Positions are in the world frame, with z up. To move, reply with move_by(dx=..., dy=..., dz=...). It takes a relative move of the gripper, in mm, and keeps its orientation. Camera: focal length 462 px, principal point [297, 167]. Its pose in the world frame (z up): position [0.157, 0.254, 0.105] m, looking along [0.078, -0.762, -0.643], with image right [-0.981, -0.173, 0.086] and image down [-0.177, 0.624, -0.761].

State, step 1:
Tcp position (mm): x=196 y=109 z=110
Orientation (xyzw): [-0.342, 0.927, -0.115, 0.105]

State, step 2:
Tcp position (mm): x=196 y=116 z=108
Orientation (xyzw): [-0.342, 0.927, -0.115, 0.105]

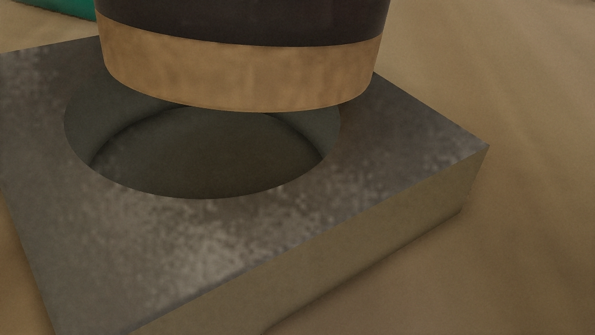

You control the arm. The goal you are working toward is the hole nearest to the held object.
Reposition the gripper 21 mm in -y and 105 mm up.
move_by(dx=0, dy=-21, dz=105)
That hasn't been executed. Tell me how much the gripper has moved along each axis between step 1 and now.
x=0 y=7 z=-2
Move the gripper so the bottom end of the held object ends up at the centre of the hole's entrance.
move_by(dx=8, dy=6, dz=-12)
